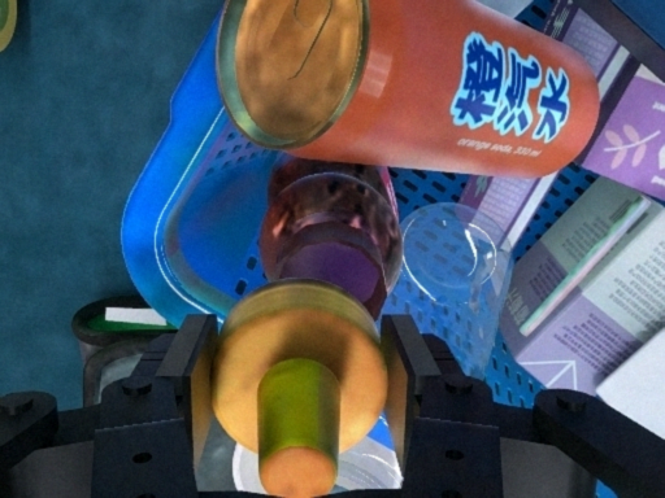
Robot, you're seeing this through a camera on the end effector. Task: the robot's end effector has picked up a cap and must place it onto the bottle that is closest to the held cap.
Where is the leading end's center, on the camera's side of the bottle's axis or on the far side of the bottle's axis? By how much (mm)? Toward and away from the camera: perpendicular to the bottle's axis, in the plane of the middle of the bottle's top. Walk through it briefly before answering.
Leading end at (299, 349), bottle at (328, 291)
Gap along the axis ≈ 34.9 mm
Pushed straight on, it lands at (306, 291)
Its miss has a component of 1.7 px away from the camera
Scale that way ≈ 2.99 px/mm
Offset = 1.7 / 2.99 = 0.6 mm
Answer: Far side, 0.6 mm
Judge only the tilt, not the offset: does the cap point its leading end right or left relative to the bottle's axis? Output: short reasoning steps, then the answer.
Leading end at (299, 349)
30 mm back along its center line: (298, 419)
If it were straight, that would be at (290, 422)
The difference has a component of 7.9 px right
At about 4.78 px/mm, that's 7.9 / 4.78 = 1.7 mm
Its rear end leans asin(1.7 / 30) = 3° that way, so its leading end points left
Answer: Left
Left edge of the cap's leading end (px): (218, 345)
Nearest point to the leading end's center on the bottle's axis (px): (326, 349)
